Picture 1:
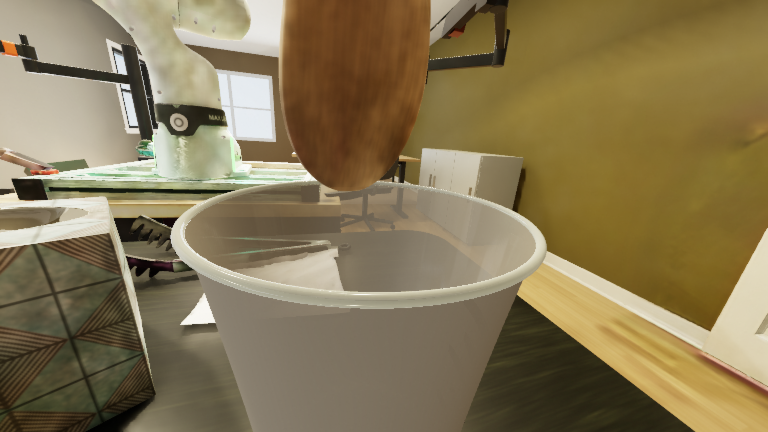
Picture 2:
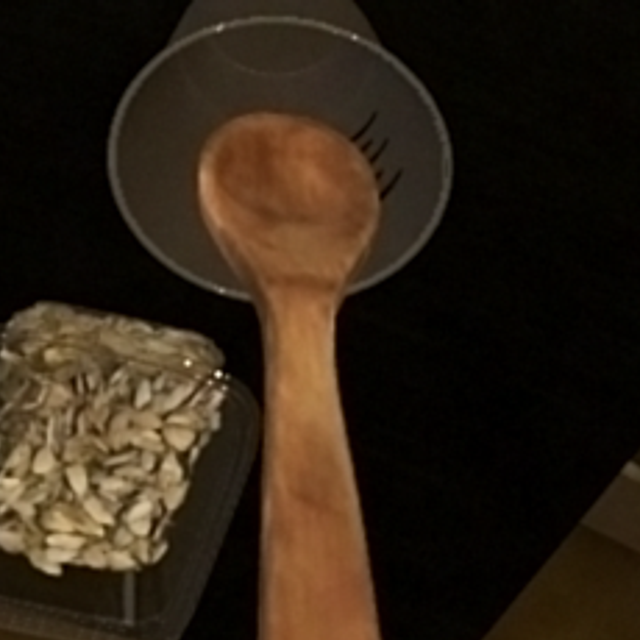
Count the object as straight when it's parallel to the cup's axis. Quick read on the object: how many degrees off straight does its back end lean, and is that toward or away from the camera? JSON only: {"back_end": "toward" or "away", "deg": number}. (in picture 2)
{"back_end": "away", "deg": 4}
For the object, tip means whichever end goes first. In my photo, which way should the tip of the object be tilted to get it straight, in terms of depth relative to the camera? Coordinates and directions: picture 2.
Away from the camera
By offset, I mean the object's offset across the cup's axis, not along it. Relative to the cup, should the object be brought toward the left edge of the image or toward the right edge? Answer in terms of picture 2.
It should be brought toward the left edge.
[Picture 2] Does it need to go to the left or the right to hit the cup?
left
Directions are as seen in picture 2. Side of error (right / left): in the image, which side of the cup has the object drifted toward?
Right
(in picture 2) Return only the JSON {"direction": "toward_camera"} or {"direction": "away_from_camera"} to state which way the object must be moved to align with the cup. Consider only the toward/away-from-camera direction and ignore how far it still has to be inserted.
{"direction": "away_from_camera"}
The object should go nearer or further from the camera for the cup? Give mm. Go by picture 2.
Further, 16.1 mm.
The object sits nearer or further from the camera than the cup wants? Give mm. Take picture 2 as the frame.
Nearer, 16.1 mm.
